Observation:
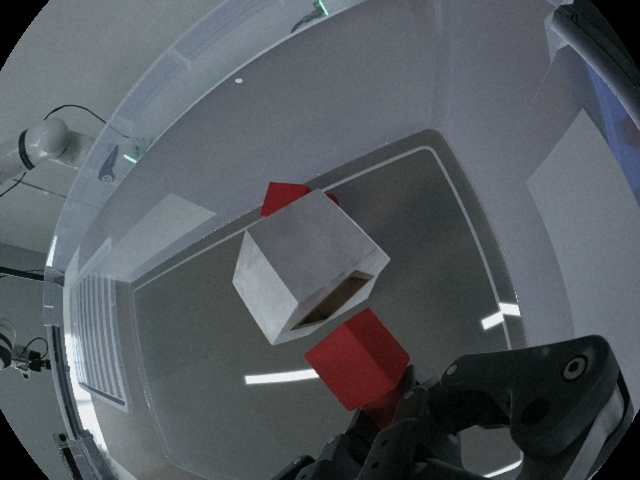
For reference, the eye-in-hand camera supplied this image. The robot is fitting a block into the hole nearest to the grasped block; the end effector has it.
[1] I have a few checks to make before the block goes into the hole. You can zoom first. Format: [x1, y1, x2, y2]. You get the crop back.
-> [250, 250, 470, 470]
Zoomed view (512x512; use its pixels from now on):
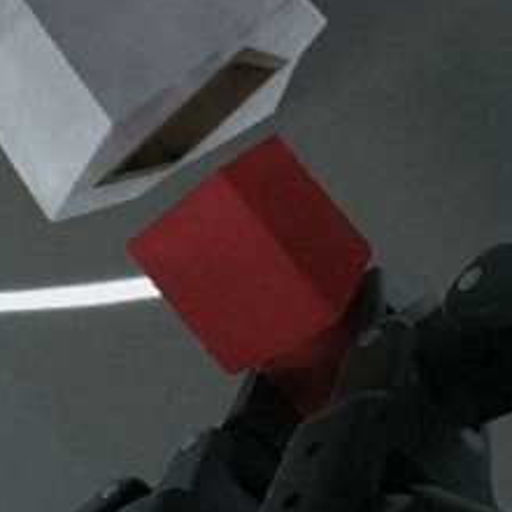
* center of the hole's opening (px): [201, 119]
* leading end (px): [202, 188]
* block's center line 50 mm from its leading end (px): [339, 353]
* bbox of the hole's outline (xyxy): [110, 60, 277, 176]
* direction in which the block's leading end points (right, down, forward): [-0.60, -0.71, 0.37]
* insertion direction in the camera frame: [-0.60, -0.68, 0.42]
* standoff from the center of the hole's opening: 12.1 mm
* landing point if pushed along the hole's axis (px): [169, 147]
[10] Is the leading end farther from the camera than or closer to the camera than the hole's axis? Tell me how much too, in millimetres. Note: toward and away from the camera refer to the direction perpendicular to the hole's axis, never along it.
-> Can't tell exactly from this view: probably between 1.0 mm farther and 12.0 mm farther. I'd look again from closer, or from another side.
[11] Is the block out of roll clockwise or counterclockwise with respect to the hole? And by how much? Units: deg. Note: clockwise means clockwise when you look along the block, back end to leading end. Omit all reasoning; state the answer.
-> counterclockwise, 12°
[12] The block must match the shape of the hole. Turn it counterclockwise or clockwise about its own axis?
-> clockwise
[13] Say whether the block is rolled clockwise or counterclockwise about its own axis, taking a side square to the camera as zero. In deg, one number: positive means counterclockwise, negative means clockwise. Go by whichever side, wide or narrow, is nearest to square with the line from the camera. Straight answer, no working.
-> +33
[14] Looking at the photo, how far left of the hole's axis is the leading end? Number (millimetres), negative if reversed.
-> +9.7
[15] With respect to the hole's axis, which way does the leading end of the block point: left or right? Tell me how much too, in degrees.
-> right, 1°
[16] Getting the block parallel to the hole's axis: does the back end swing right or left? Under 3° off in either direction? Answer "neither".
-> neither
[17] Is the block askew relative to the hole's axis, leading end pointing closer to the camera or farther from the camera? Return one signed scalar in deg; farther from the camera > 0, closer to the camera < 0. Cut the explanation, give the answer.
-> -3
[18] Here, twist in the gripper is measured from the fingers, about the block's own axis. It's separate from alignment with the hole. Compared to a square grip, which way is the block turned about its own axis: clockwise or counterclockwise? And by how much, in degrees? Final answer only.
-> counterclockwise, 12°
